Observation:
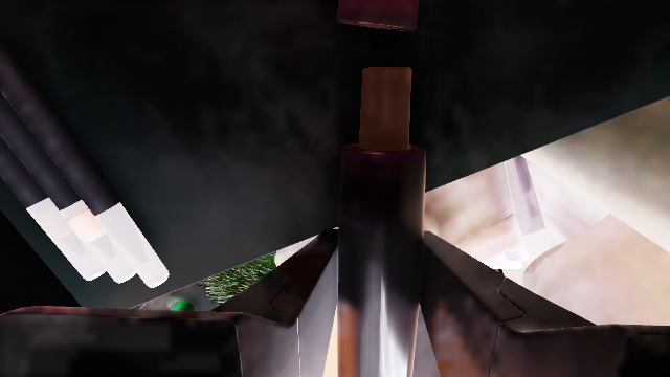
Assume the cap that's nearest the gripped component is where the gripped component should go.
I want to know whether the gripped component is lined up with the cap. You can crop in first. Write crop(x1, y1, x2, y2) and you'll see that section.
crop(240, 0, 520, 280)
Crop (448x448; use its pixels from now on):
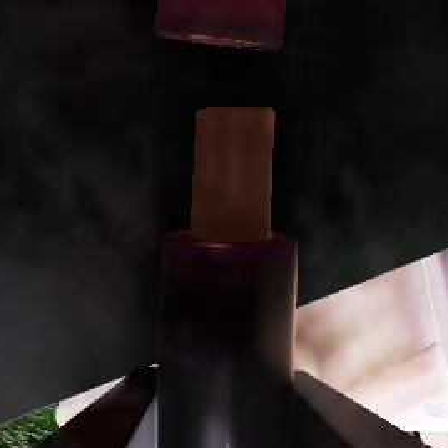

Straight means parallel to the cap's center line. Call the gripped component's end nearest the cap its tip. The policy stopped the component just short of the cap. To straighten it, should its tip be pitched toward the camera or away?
Its tip should be pitched toward the camera.

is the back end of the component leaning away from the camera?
no

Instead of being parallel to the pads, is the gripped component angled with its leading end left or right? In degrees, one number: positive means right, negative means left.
0

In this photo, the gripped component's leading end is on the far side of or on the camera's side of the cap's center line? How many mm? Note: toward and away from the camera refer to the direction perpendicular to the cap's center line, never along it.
Unclear from this view: probably between 14.0 mm to the camera's side and 1.0 mm to the far side. I'd look again from closer, or from another side.

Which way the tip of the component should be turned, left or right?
It should be turned to the right.
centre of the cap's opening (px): (216, 42)
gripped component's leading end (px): (234, 108)
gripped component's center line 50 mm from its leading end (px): (223, 412)
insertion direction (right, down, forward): [0.11, -0.93, -0.36]
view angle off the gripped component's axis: 87°
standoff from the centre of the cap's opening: 8.9 mm
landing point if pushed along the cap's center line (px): (245, 44)
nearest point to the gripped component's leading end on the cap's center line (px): (208, 104)
